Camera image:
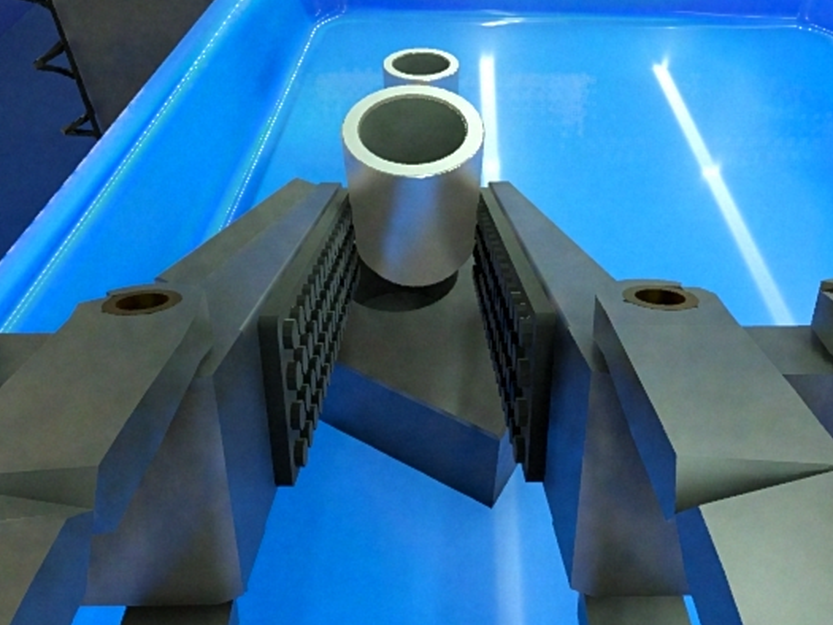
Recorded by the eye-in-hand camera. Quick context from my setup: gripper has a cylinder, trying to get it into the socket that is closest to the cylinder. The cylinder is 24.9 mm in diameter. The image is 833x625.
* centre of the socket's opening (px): [398, 270]
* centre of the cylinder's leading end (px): [415, 248]
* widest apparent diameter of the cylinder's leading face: 100 px
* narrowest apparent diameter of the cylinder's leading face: 75 px
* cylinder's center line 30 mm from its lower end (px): [413, 132]
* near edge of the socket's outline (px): [398, 312]
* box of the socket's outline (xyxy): [337, 235, 458, 311]
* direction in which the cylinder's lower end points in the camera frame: [-0.01, 0.58, 0.81]
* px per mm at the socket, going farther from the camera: 2.8
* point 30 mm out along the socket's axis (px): [392, 152]
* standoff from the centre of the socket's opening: 10.4 mm
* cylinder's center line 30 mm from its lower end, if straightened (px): [412, 114]
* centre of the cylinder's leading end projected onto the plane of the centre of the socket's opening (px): [416, 285]
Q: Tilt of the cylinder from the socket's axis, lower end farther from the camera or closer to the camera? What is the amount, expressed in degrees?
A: farther, 11 degrees
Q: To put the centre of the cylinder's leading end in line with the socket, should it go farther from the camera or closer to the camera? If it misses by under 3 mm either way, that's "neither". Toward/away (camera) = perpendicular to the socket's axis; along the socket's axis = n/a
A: farther
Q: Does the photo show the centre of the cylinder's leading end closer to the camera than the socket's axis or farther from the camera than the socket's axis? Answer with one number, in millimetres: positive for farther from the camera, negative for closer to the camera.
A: -5.2
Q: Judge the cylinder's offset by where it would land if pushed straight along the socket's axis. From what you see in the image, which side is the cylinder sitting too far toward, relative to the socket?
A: The right
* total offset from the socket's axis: 6.6 mm
